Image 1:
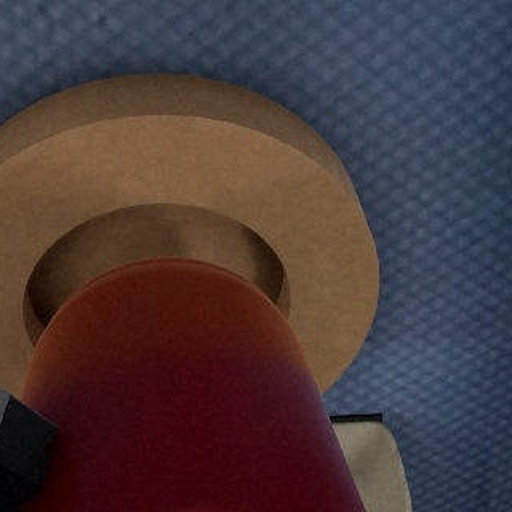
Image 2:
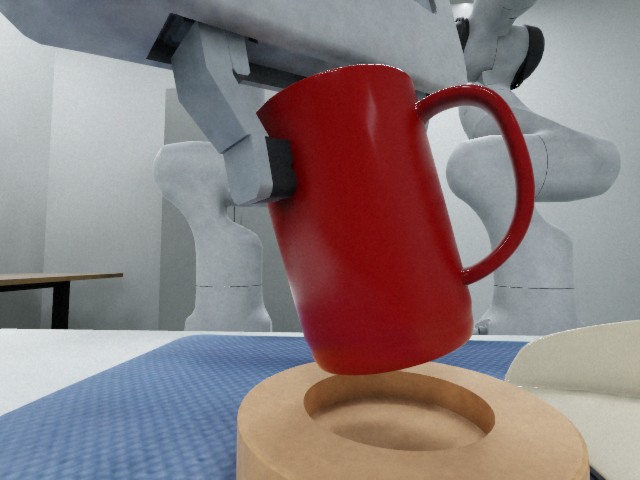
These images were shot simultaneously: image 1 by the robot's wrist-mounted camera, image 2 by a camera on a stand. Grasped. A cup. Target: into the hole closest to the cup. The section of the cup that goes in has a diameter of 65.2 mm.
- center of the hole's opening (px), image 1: [158, 312]
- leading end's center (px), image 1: [167, 369]
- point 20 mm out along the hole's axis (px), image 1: [162, 367]
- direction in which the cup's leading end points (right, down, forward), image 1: [-0.09, -0.37, 0.93]
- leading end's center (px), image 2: [392, 343]
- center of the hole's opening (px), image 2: [393, 399]
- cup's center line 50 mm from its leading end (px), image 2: [358, 221]
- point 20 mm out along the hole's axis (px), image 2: [392, 346]
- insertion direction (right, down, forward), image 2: [0.00, 1.00, -0.07]
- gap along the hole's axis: 20.8 mm
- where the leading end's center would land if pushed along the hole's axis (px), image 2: [392, 398]
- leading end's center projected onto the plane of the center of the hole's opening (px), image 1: [163, 311]

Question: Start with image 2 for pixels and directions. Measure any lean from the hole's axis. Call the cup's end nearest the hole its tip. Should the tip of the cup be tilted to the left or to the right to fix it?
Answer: The tip should be tilted to the left.

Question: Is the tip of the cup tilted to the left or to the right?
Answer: The tip is tilted to the right.

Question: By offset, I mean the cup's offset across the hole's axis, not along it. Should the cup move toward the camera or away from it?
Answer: toward

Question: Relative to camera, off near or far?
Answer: Far
